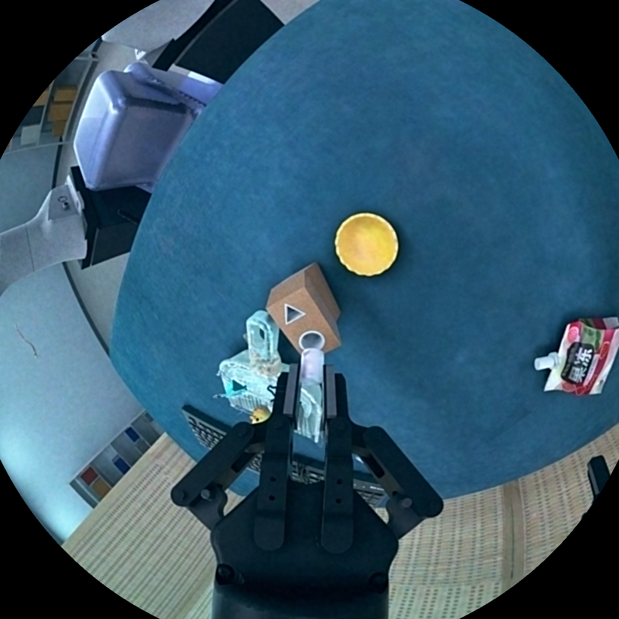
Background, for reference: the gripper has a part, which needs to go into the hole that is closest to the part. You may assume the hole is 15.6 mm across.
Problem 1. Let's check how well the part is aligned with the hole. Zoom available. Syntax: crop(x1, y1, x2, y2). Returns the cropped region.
crop(270, 300, 370, 400)
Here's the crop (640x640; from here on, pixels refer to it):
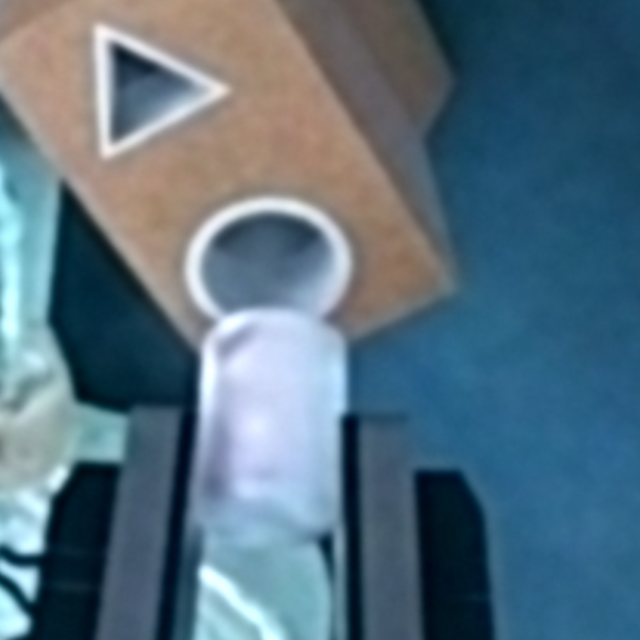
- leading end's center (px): (275, 340)
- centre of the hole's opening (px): (268, 268)
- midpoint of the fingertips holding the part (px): (267, 519)
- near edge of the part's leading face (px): (269, 303)
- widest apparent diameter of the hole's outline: 138 px
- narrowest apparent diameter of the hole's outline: 113 px
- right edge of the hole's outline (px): (338, 263)
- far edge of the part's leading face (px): (280, 374)
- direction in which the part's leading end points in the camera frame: [0.04, -0.75, 0.66]
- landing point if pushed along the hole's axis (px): (270, 268)
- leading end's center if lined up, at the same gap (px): (274, 340)
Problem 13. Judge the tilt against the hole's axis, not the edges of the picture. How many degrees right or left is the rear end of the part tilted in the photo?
5.8° left.
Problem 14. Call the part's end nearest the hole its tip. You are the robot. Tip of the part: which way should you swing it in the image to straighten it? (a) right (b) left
b
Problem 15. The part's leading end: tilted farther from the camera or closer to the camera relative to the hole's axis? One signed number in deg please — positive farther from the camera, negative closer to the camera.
-21.9
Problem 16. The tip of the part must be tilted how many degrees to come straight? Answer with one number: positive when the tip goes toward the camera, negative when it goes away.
-21.9°
